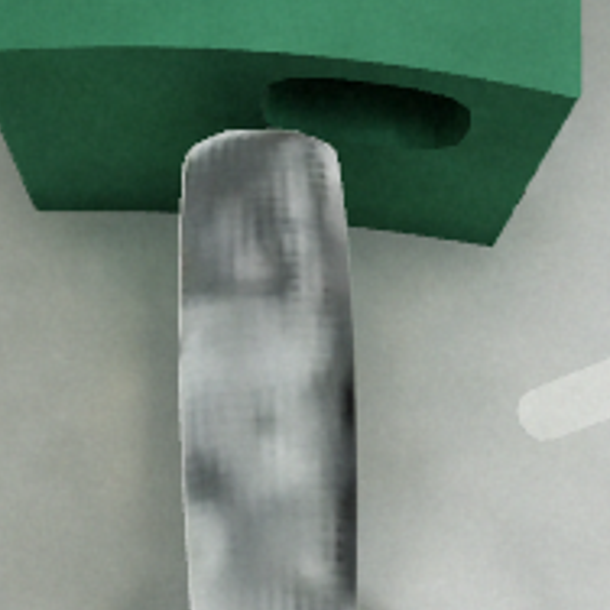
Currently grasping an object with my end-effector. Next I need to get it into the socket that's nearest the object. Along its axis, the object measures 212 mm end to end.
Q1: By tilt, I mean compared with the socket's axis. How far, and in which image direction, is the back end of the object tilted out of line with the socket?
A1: 6° to the right
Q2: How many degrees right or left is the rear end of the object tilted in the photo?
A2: 6° right.
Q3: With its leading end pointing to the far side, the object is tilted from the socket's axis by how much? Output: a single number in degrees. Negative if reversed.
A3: 4
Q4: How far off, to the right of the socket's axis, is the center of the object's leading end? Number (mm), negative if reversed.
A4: -10.2
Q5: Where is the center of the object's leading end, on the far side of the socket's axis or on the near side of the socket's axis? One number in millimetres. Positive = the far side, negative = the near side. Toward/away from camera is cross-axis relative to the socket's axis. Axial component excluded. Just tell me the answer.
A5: 2.6
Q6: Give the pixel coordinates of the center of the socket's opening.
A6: (365, 113)
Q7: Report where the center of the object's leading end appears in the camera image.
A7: (260, 140)
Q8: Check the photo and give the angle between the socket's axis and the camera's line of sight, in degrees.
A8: 56°
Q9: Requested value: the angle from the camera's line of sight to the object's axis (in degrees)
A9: 54°
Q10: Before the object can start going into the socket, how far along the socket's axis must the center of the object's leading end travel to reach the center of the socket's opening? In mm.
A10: 3.1 mm
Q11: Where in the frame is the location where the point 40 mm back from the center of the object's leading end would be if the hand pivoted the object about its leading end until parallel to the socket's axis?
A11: (222, 490)
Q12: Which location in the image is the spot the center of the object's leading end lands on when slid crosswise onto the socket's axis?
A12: (363, 137)
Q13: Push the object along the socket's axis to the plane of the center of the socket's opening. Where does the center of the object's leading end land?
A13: (263, 117)
